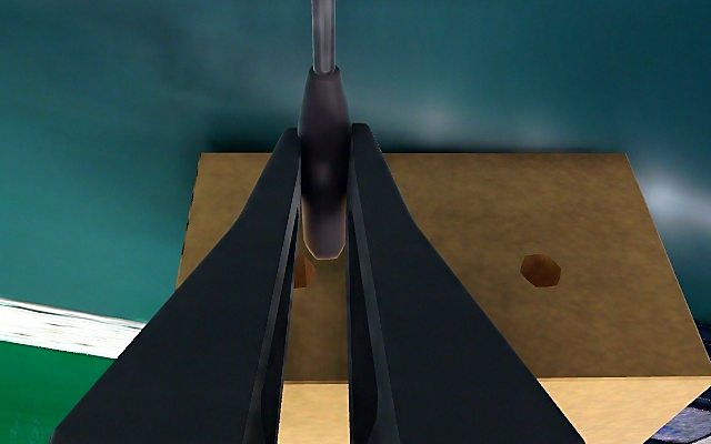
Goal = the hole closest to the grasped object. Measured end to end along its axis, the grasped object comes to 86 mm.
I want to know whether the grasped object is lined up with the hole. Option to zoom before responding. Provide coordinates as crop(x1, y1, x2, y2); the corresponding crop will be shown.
crop(180, 100, 410, 330)
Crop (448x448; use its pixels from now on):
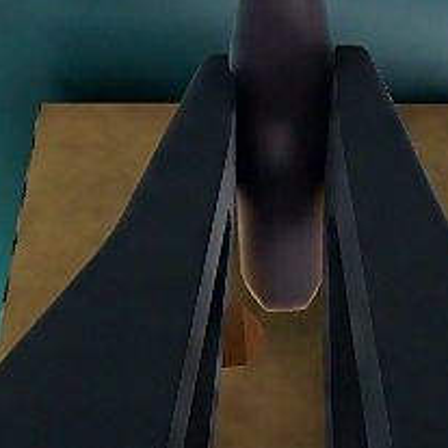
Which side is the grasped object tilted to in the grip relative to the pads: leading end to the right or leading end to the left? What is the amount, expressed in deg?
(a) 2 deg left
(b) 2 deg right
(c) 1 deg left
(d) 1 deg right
b
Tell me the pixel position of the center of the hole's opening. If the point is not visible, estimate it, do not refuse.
(222, 334)
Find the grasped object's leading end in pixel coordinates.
(283, 287)
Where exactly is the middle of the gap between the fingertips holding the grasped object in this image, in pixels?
(283, 88)
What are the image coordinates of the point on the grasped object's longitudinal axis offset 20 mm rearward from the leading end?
(283, 182)
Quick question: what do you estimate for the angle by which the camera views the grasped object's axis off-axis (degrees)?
35
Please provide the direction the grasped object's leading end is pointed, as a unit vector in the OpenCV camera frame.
[-0.03, 0.61, 0.79]
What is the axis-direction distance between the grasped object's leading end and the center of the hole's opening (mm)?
11.0
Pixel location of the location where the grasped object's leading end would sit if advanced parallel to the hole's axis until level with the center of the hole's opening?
(284, 336)
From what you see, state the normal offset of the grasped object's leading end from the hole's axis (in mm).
8.1
